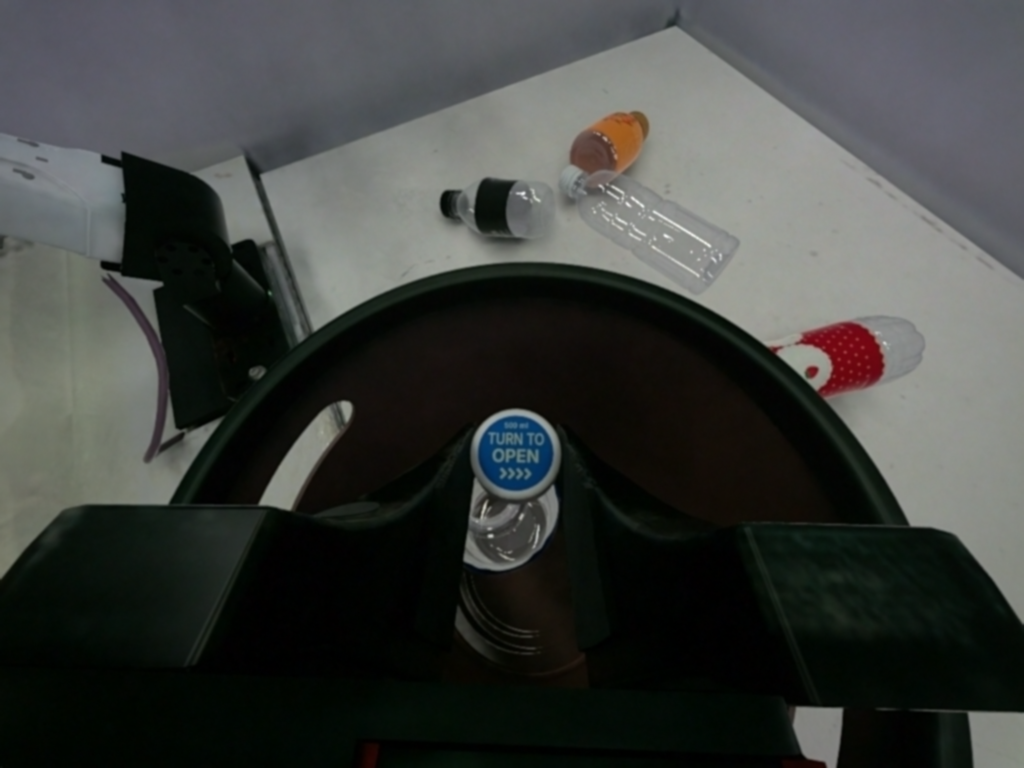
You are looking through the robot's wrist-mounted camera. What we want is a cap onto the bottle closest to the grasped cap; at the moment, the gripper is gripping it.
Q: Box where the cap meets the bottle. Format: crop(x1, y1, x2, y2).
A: crop(390, 340, 620, 570)
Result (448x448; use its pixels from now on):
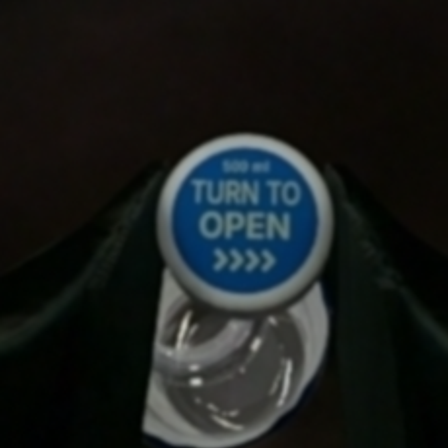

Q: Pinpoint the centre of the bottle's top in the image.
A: (182, 287)

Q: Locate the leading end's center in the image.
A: (246, 233)

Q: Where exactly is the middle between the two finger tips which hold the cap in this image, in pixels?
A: (246, 156)

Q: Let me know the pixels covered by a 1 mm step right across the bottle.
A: 5.3

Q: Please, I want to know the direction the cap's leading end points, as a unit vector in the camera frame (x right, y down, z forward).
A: [0.03, 0.36, 0.93]

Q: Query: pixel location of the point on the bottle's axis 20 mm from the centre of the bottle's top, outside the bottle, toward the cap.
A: (169, 266)

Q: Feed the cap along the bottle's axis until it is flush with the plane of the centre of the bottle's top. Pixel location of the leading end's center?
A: (247, 239)

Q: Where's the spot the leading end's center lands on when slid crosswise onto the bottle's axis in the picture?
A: (179, 283)

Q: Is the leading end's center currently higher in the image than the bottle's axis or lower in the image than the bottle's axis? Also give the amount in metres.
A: 0.009 m higher

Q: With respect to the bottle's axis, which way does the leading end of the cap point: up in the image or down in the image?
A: Up

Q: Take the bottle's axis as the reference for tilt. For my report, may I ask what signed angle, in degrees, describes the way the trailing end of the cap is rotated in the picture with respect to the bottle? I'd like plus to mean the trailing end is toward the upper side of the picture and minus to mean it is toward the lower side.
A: -3.3°
